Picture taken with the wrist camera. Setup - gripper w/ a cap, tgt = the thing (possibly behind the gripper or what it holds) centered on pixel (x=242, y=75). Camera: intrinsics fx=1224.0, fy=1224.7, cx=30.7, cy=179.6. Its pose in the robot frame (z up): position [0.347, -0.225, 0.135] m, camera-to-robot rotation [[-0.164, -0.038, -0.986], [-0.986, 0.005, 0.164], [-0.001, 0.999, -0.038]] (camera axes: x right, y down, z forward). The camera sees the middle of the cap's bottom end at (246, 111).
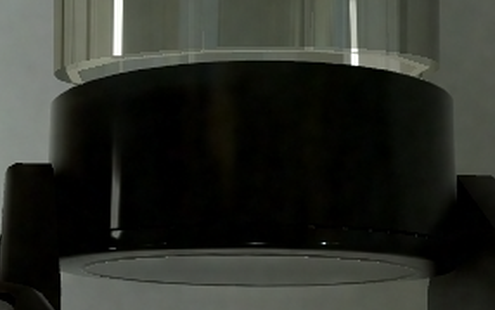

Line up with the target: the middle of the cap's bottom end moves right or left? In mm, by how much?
0.5 mm left

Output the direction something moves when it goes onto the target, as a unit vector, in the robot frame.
[0.00, 0.00, -1.00]

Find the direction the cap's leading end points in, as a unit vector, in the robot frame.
[-0.13, 0.00, -0.99]

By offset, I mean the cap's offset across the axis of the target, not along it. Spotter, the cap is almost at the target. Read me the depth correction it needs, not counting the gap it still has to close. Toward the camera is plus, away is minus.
+3.9 mm

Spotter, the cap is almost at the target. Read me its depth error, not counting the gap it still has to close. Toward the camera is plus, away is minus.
-3.9 mm

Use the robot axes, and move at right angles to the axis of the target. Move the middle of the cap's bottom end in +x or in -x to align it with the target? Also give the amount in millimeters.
3.9 mm +x

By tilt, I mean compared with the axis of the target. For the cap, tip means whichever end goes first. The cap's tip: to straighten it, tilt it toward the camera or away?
Toward, by 7°.

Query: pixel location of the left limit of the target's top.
(64, 78)

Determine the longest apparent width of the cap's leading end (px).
404

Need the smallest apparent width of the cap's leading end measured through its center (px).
90

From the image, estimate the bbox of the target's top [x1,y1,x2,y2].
[64, 49, 430, 94]

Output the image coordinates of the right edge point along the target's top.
(429, 71)

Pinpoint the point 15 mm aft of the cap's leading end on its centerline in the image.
(246, 219)

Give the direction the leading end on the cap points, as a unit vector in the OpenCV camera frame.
[0.03, -0.99, 0.17]

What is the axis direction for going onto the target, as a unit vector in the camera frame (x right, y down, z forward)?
[0.00, -1.00, 0.04]

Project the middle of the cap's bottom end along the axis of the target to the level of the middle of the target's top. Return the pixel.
(245, 78)
